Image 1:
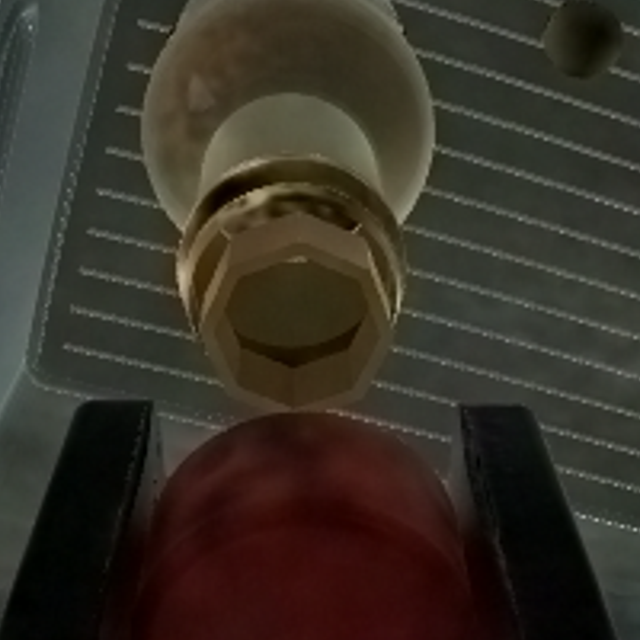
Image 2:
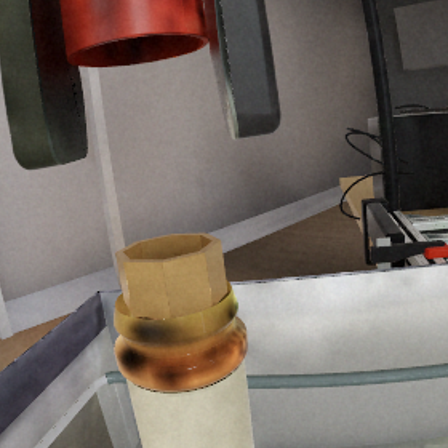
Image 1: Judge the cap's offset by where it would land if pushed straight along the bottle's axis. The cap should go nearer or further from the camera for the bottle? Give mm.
Nearer, 3.7 mm.
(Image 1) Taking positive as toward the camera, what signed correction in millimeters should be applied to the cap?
+3.7 mm
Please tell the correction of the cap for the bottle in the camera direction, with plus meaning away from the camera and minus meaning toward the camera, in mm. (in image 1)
-3.7 mm
